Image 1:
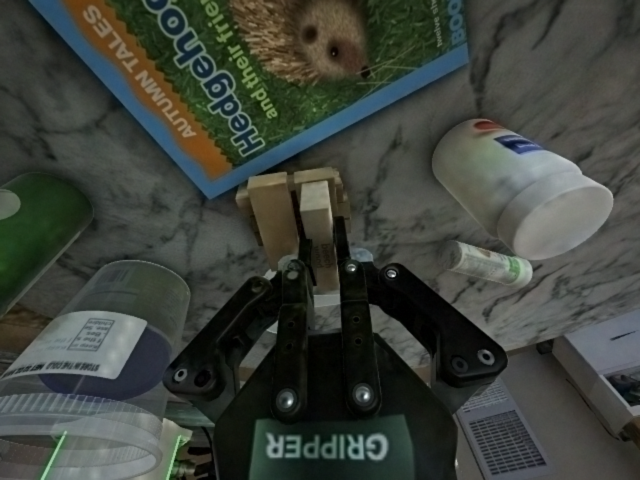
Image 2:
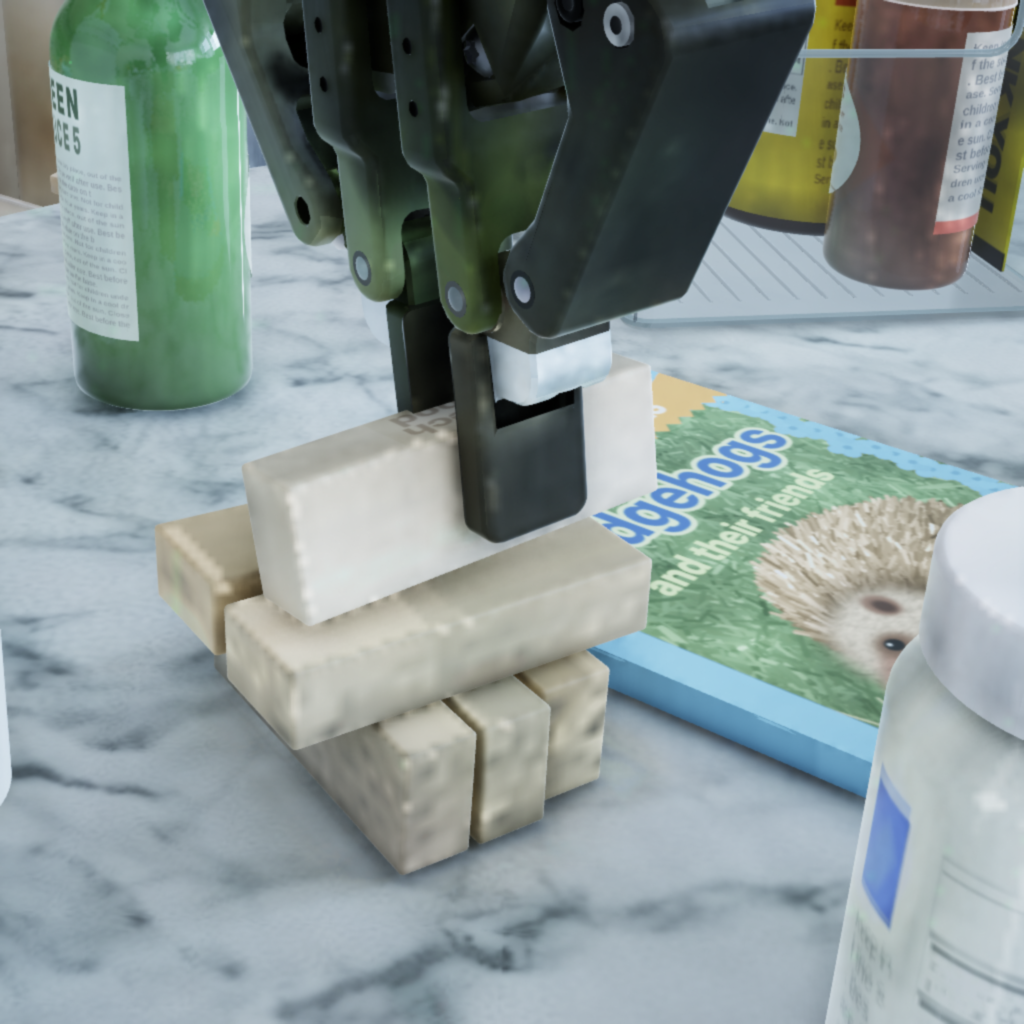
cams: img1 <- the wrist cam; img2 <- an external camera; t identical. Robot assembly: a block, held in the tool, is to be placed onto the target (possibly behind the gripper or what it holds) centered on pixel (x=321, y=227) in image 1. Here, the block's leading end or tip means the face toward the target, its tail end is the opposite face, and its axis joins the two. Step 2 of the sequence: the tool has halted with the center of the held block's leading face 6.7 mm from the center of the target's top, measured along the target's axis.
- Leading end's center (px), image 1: (322, 228)
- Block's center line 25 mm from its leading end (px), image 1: (322, 256)
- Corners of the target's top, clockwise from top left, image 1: (293, 182), (334, 175), (343, 262), (311, 267)
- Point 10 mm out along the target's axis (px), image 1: (323, 236)
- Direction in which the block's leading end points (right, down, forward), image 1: [0.00, -0.71, 0.71]
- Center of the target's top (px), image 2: (446, 580)
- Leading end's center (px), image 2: (469, 542)
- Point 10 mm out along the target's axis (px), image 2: (447, 530)
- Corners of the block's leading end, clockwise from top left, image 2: (263, 597), (607, 468), (658, 491), (307, 629)
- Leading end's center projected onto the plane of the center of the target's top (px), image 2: (468, 574)
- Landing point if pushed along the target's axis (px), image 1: (321, 222)
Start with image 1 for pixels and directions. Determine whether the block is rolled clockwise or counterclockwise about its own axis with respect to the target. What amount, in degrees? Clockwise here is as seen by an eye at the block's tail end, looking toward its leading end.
Counterclockwise, 0.6°
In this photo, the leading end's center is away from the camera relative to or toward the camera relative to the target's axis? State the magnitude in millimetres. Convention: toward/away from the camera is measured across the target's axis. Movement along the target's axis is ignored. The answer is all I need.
Toward, 4.4 mm
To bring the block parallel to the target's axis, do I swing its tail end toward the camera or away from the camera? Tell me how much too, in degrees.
Toward, 4.5°
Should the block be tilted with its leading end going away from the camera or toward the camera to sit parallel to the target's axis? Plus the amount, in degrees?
Away, 4.5°
